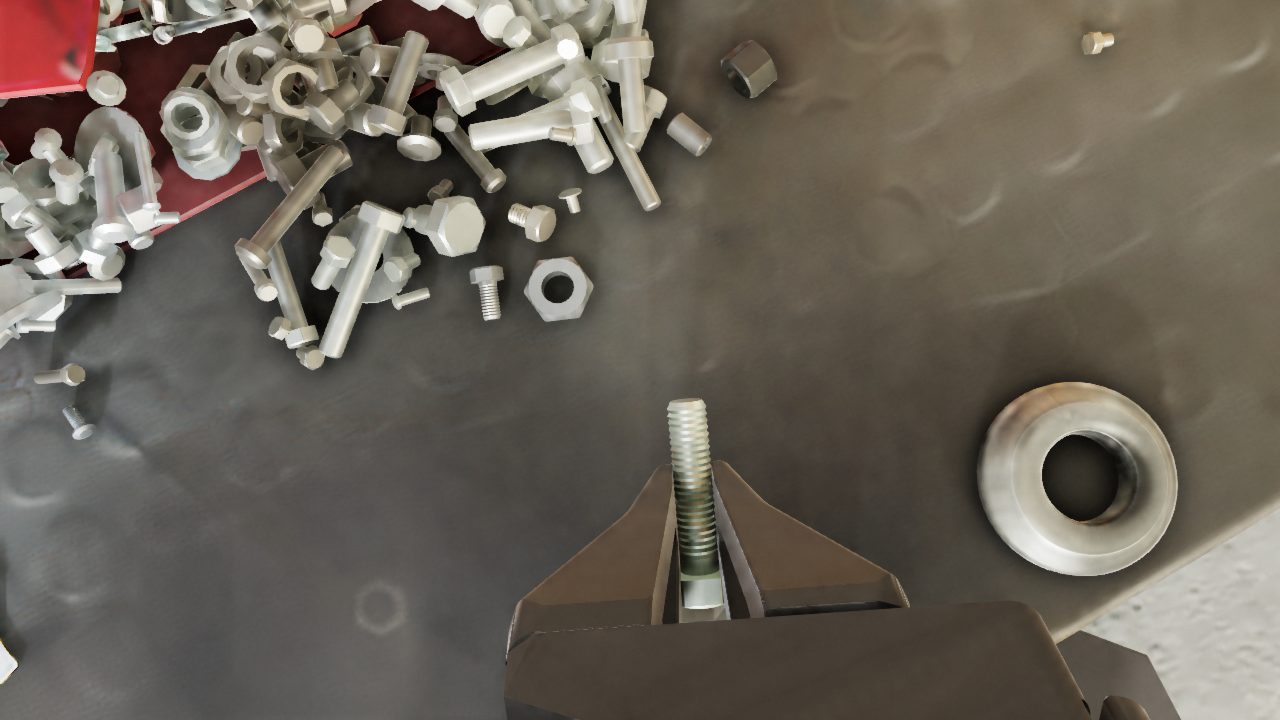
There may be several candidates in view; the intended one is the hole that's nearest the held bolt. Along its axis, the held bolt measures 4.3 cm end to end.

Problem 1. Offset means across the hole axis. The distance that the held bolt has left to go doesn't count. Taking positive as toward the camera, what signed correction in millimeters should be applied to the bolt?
-3.6 mm
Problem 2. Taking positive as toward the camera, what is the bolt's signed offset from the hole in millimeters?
+3.6 mm
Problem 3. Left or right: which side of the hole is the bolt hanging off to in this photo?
right
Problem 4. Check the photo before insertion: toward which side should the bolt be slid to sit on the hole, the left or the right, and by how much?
The left, 2.0 mm
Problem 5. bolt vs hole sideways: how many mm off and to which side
2.0 mm, right
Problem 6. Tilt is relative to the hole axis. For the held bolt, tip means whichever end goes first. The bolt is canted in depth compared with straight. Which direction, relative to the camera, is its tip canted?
Toward the camera
